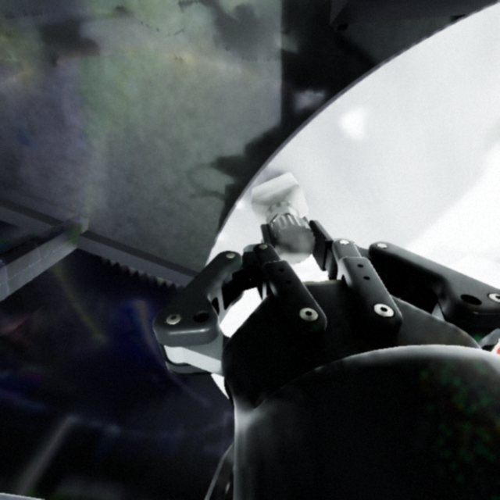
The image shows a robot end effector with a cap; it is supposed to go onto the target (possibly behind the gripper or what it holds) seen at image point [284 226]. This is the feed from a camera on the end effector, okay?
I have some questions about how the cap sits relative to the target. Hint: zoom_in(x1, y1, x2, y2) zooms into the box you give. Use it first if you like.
zoom_in(230, 180, 330, 280)
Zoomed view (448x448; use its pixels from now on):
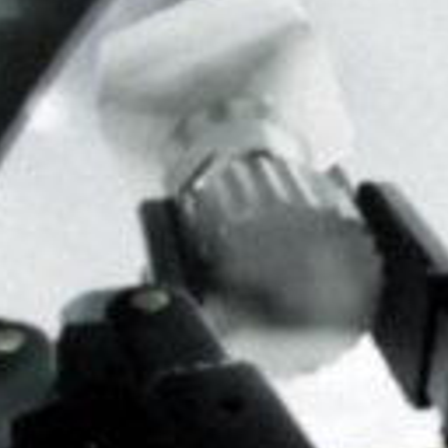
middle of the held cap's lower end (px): (261, 246)
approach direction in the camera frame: [0.02, -0.49, 0.87]
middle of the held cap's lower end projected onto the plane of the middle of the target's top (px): (243, 186)
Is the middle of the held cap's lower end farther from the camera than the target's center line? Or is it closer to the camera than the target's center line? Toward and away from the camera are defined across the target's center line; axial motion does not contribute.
closer
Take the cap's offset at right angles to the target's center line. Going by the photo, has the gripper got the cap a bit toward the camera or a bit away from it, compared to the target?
A bit toward the camera, 4 mm.
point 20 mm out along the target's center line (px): (259, 252)
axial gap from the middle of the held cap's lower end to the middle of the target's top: 27 mm
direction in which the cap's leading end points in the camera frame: [-0.04, -0.48, 0.88]
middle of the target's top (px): (247, 207)
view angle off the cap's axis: 27 degrees
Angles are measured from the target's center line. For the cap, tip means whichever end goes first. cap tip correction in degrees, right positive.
4
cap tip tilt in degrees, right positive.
-4
